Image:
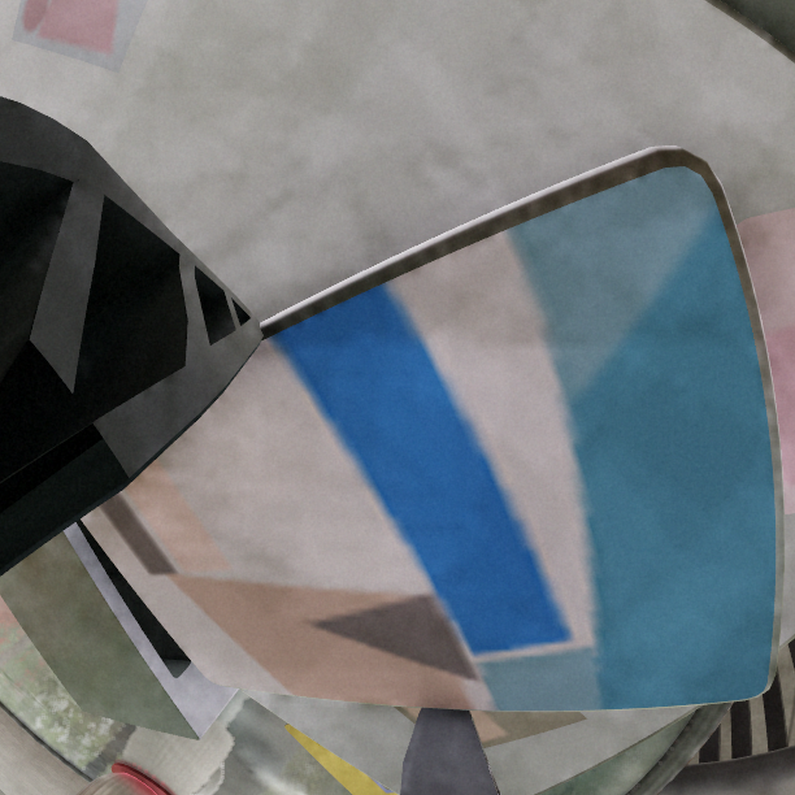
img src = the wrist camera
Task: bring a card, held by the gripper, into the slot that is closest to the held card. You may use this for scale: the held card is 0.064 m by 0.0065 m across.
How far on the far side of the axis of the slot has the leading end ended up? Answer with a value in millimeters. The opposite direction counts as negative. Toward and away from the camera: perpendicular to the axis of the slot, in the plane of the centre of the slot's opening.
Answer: 0.0
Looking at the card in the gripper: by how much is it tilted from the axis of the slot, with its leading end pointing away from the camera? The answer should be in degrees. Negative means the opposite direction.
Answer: +6
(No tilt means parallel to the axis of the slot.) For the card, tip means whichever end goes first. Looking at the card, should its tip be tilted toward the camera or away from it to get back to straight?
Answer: toward
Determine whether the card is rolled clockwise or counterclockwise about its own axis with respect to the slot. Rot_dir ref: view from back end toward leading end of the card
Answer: Counterclockwise
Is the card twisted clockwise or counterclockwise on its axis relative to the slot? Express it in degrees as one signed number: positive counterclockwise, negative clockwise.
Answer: +6
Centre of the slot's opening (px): (114, 560)
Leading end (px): (135, 572)
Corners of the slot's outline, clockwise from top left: (27, 435), (53, 421), (193, 661), (175, 681)
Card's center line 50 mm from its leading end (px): (324, 554)
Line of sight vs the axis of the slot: 35°
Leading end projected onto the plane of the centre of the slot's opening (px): (116, 573)
